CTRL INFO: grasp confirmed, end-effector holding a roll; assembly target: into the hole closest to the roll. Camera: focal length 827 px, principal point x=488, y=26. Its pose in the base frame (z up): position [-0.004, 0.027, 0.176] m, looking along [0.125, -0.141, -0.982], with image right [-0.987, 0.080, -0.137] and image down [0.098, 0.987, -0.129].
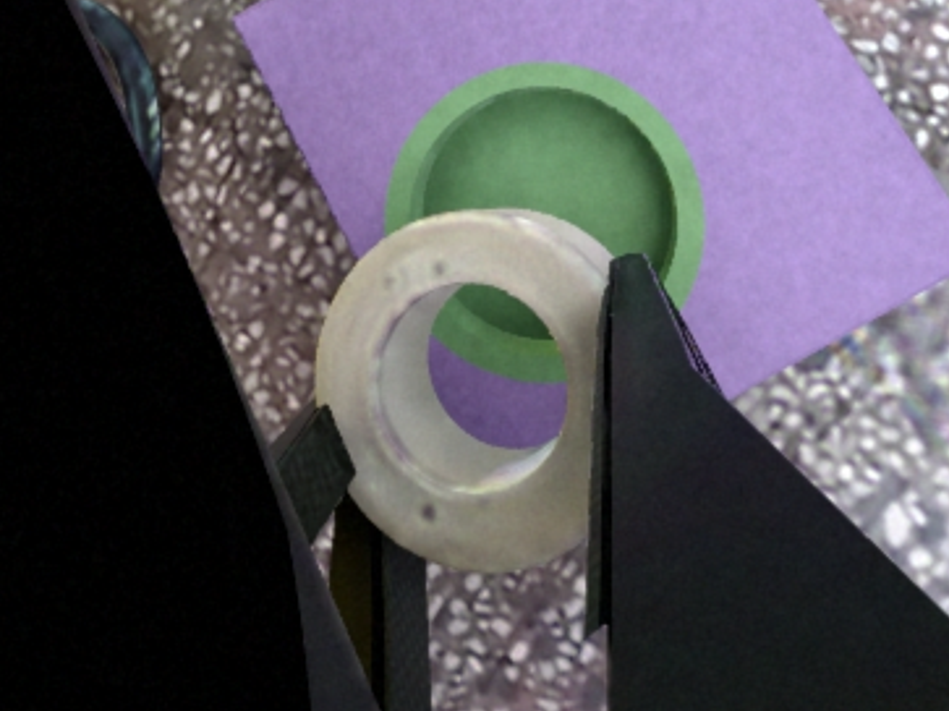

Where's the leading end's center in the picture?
x=508, y=358
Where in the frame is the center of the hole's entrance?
x=540, y=218
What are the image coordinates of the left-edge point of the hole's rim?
x=409, y=216
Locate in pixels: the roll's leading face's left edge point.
x=372, y=348
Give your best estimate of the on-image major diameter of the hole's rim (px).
272 px
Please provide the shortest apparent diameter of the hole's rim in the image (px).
266 px
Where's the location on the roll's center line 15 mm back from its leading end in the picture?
x=475, y=381
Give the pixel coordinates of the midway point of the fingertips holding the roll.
x=491, y=358
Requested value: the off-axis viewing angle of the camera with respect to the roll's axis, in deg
19 deg
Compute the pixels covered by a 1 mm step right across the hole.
6.0
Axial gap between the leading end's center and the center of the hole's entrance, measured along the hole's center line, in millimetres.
Hard to tell when looking along the axis: about 15 to 31 mm. A look from the side would help.
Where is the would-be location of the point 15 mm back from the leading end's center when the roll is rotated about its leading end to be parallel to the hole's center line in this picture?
x=494, y=390
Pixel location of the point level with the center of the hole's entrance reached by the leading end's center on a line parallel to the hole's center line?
x=522, y=327
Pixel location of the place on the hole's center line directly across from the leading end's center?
x=530, y=231
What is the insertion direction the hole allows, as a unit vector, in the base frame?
[0.00, 0.00, -1.00]
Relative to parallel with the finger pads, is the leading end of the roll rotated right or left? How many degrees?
0 deg
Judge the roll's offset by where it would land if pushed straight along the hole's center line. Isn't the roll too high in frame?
No
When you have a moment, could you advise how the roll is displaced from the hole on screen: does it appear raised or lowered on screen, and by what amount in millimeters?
Lowered, 18 mm
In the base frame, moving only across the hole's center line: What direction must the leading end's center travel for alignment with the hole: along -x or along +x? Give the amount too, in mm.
-x, 5 mm
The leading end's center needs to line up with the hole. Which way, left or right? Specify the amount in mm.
Right, 3 mm
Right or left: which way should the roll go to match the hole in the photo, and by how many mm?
Right, 3 mm
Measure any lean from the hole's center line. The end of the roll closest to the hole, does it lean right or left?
It leans right.
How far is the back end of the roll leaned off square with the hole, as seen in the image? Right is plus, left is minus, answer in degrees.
-9°
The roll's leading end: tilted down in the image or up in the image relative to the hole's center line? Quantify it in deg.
Down, 4 deg
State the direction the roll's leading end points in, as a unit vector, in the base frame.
[-0.16, 0.08, -0.98]
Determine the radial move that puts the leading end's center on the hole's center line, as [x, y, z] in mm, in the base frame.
[-4.6, -17.3, 0.0]
